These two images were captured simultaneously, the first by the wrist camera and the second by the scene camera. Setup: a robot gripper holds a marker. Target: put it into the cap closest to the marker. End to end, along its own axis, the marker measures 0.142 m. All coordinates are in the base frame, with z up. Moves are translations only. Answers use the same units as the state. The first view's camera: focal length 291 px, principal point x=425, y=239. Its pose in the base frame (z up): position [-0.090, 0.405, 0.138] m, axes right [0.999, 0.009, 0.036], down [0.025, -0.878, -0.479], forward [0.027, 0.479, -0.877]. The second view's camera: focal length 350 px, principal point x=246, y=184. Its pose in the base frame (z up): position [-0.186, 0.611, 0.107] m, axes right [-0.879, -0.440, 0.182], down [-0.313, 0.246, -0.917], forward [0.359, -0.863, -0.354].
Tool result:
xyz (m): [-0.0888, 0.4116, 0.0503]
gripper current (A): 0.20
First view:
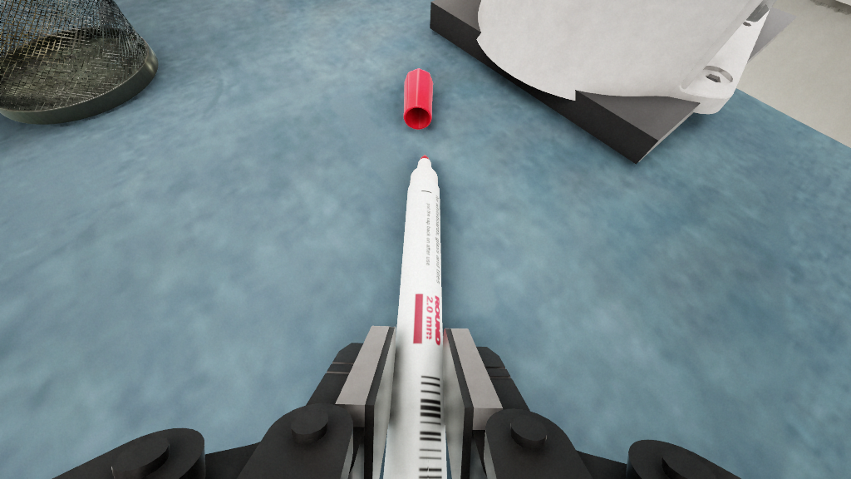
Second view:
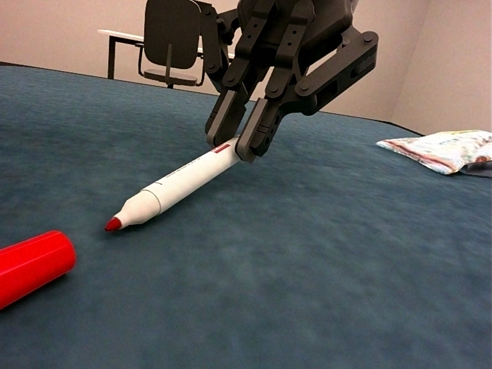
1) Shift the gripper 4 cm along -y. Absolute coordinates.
[-0.0888, 0.3716, 0.0503]

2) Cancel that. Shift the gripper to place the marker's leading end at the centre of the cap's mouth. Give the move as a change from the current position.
[-0.0042, 0.0244, 0.0033]
